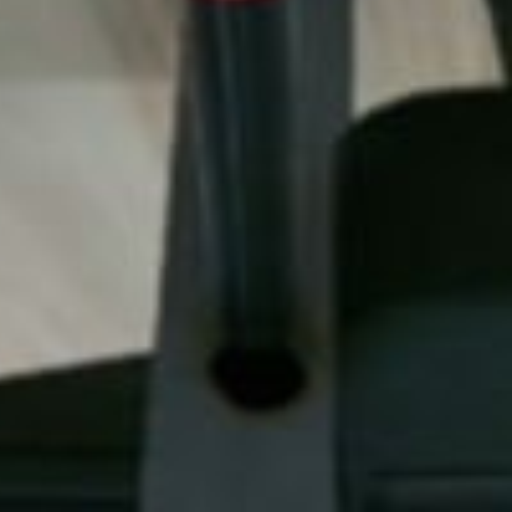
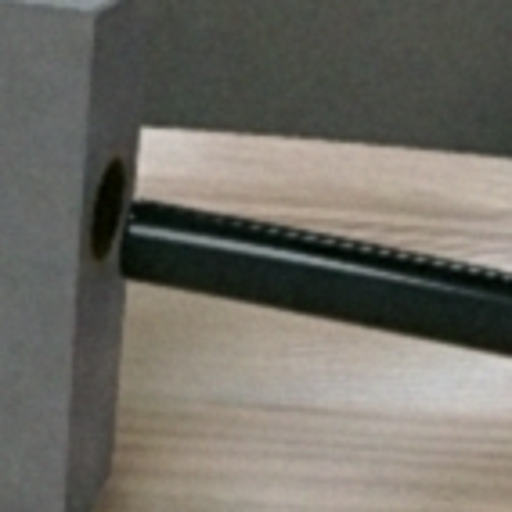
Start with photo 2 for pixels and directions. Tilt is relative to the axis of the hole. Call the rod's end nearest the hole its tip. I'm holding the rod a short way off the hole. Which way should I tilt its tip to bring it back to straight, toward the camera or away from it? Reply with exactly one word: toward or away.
away

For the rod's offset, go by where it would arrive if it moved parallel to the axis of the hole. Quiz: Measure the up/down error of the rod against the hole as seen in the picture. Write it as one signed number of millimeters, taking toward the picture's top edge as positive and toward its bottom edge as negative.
-3.3 mm

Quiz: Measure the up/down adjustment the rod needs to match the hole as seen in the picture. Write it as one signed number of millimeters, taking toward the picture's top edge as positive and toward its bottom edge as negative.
+3.3 mm

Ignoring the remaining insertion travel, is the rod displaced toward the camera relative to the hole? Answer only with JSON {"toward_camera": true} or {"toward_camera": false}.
{"toward_camera": false}

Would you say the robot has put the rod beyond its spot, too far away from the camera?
Yes
